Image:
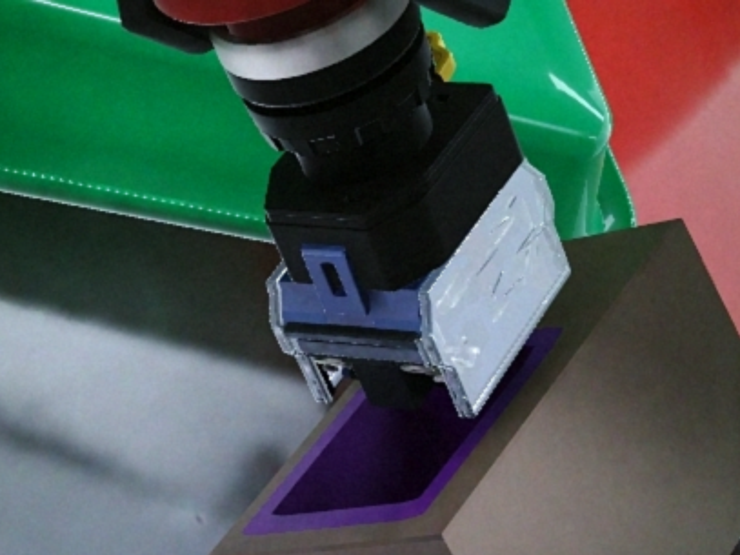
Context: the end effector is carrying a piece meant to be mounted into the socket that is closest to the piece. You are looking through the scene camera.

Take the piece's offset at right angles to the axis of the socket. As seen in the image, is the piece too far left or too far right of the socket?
Too far right

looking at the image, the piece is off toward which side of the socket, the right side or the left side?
the right side

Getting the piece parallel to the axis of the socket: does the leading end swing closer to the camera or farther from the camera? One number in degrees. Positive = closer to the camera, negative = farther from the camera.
12.9

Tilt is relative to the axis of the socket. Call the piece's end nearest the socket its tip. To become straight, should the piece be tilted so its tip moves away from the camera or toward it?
It should be tilted so its tip moves toward the camera.

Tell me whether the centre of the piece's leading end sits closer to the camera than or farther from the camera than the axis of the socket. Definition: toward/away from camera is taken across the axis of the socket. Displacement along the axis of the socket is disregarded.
Farther

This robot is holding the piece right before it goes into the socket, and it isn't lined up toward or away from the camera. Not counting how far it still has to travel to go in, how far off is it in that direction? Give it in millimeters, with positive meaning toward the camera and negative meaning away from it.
-1.5 mm

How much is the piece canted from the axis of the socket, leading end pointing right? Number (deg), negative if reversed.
-4.6

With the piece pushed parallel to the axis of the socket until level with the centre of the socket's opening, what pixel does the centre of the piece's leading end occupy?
(472, 387)

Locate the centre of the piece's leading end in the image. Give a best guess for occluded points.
(444, 337)

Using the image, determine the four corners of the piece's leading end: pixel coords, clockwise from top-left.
(417, 262), (573, 271), (474, 419), (315, 403)

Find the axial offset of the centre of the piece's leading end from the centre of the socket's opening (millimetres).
9.3 mm

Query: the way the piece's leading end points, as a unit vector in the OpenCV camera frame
[0.35, 0.75, 0.55]

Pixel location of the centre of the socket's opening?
(404, 429)

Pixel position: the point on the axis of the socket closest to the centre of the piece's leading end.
(376, 379)
